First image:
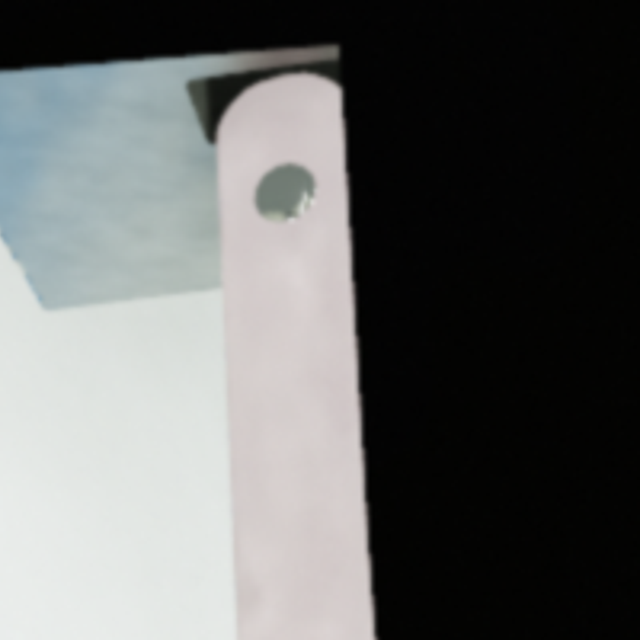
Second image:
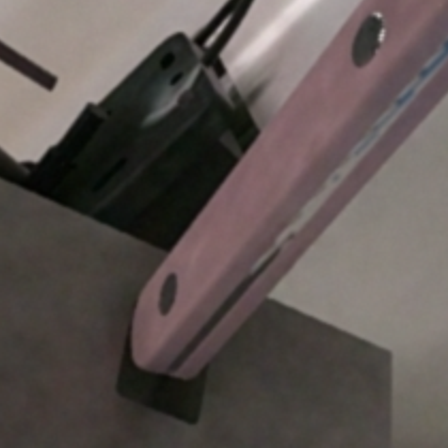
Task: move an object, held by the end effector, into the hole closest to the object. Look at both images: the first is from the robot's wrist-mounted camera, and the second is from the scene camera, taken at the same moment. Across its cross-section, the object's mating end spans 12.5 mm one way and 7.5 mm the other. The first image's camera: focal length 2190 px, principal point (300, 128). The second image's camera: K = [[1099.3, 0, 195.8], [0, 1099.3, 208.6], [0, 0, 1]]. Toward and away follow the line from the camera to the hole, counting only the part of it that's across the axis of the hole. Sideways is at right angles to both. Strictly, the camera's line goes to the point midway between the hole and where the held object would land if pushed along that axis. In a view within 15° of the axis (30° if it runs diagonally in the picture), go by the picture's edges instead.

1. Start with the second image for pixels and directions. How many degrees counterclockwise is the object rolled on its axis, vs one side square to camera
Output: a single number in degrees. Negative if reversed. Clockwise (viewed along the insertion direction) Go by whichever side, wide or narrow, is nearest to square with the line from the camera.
+34
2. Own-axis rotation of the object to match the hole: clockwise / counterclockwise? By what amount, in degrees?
clockwise, 12°
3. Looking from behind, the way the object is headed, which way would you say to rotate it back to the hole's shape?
Clockwise.
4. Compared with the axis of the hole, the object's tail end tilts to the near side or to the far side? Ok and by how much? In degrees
near side, 1°
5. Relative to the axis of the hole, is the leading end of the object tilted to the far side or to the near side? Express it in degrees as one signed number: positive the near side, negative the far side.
-1
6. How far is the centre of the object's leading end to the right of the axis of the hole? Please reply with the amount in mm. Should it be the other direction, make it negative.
-2.0
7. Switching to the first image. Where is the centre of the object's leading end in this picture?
(292, 92)
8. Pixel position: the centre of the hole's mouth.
(290, 101)
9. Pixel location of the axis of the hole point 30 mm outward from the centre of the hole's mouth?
(314, 412)
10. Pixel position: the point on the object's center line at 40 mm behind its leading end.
(319, 523)
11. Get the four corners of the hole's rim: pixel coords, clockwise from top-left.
(183, 79), (377, 52), (393, 122), (209, 147)
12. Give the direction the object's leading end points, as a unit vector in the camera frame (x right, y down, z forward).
[-0.06, -0.86, 0.51]
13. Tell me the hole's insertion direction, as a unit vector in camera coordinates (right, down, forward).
[-0.07, -0.86, 0.51]
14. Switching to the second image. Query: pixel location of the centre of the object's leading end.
(155, 348)
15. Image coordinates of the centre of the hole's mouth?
(166, 357)
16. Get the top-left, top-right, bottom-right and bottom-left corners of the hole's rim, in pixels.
(136, 291), (214, 325), (198, 427), (113, 393)
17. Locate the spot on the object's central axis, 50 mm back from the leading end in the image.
(358, 101)
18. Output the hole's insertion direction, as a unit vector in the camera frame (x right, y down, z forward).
[-0.44, 0.60, 0.67]
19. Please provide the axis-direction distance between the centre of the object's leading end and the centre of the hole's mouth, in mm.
0.3 mm
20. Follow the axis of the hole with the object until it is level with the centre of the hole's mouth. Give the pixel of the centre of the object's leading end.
(154, 349)
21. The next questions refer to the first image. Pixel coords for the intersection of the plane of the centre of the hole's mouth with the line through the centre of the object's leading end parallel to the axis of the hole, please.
(292, 89)
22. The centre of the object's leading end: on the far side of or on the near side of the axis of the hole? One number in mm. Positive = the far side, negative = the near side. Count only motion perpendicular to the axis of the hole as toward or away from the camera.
-2.0
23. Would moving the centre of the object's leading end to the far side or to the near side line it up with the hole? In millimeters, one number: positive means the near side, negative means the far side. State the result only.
-2.0
